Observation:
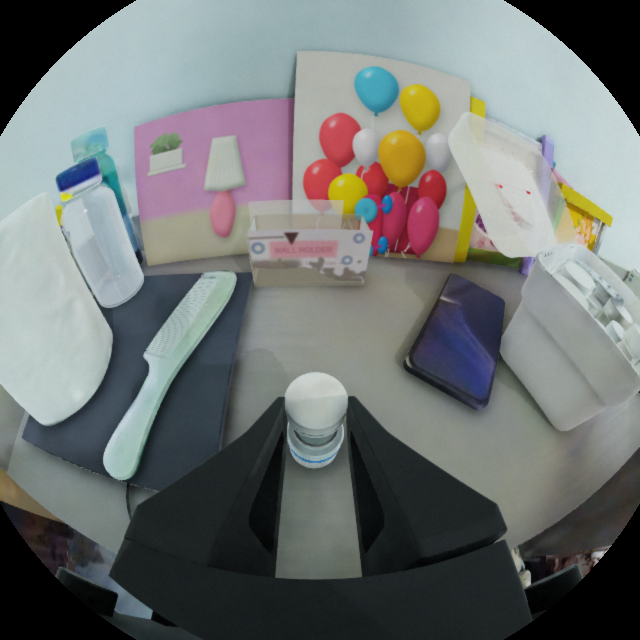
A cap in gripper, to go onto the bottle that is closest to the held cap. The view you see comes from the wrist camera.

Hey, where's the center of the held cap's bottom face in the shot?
(315, 409)
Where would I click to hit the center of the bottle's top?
(315, 425)
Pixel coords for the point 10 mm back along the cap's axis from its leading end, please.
(316, 401)
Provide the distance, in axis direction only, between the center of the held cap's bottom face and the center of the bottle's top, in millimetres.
6.8
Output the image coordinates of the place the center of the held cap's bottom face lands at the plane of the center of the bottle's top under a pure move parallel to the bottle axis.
(315, 414)
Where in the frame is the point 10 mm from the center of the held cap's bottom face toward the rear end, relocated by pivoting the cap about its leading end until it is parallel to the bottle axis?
(316, 400)
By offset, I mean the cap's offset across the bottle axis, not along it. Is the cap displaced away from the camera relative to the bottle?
Yes
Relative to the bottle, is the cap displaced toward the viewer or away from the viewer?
Away from the viewer
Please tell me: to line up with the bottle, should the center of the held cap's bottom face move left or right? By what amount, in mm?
0.6 mm right
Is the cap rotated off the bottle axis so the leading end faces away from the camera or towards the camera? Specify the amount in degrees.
2 degrees away
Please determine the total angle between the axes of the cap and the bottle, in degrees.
2
